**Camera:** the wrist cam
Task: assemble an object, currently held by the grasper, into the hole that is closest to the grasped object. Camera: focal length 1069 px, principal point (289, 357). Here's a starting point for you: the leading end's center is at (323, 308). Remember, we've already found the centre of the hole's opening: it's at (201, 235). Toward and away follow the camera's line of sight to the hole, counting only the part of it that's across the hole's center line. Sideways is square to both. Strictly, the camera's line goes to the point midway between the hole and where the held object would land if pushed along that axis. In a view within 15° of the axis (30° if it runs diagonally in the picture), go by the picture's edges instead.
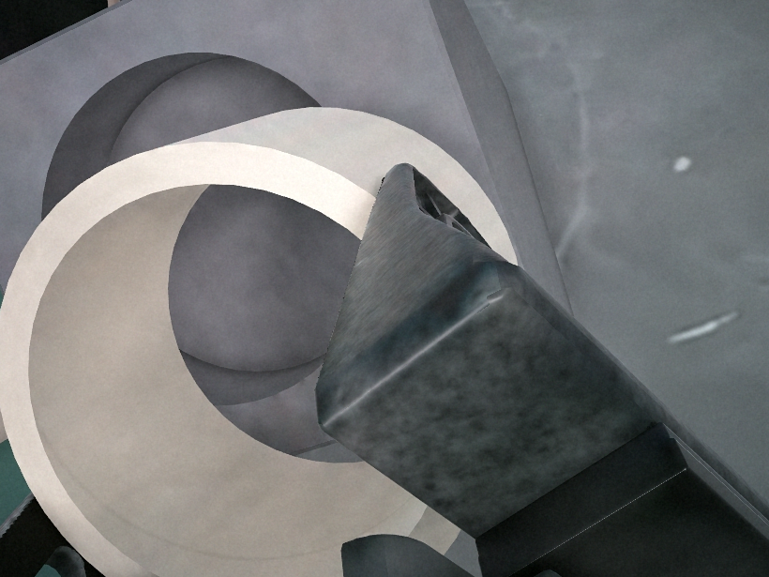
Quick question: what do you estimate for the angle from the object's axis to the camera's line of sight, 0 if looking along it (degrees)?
21°
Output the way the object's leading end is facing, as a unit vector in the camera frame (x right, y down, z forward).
[0.28, -0.30, 0.91]
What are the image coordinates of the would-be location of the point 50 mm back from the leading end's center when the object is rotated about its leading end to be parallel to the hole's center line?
(248, 368)
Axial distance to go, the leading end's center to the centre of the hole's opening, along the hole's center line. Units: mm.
29 mm
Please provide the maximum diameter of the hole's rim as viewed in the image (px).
357 px
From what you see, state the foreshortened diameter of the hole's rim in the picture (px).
328 px
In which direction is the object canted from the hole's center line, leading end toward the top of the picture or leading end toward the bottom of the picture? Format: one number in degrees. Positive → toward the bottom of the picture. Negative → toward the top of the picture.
-3
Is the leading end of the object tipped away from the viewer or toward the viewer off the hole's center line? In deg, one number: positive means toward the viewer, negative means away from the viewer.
3
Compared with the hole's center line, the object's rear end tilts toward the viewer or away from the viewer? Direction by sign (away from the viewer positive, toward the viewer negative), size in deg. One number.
3
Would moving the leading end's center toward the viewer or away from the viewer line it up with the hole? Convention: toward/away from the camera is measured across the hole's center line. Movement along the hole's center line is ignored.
Away
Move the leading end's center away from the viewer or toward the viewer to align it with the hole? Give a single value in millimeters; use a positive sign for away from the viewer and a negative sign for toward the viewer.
27
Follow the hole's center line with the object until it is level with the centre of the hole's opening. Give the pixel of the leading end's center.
(353, 284)
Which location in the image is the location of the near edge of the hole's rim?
(353, 150)
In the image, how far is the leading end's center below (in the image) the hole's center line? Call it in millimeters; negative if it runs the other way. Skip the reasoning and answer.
26
